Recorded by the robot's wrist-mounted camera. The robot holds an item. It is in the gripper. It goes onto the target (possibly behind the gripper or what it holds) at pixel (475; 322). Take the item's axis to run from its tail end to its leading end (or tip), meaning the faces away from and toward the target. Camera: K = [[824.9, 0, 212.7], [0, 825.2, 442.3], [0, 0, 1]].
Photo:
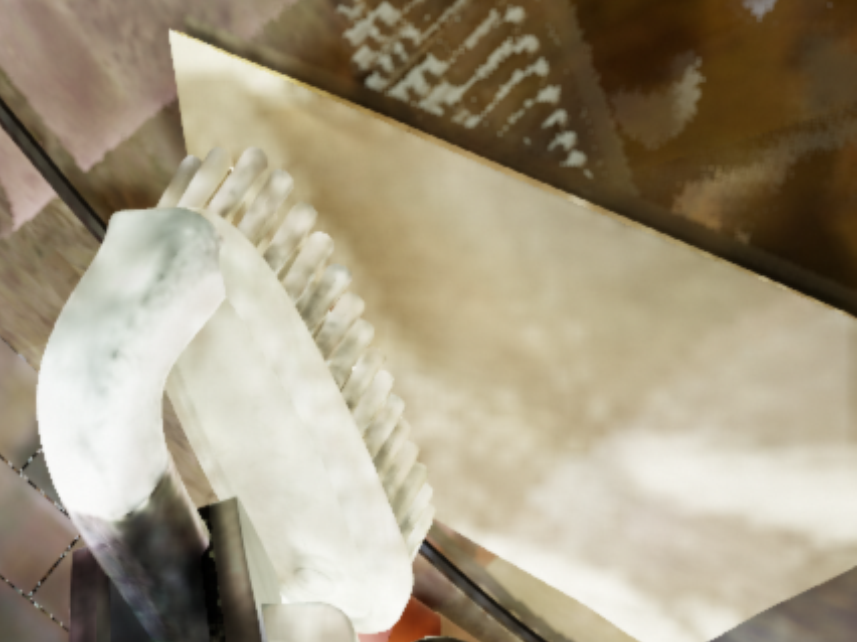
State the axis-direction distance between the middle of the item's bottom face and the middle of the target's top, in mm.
25.1
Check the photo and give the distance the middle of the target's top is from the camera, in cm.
18.0 cm
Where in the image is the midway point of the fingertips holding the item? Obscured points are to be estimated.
(180, 560)
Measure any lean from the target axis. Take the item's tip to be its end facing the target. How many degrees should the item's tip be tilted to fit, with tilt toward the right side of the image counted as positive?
4°
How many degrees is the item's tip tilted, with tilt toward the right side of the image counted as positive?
-4°
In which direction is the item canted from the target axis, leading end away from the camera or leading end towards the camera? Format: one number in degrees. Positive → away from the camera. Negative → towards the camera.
+13
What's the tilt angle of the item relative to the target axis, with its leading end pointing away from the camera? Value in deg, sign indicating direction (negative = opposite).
+13
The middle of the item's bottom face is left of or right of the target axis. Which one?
left
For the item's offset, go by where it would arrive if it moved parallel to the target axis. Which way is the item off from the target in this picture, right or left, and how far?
Left, 20.7 mm
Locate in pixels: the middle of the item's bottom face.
(315, 369)
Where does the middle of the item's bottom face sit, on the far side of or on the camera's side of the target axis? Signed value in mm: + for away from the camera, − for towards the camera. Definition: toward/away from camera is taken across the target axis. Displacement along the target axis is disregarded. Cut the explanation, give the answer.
+9.2
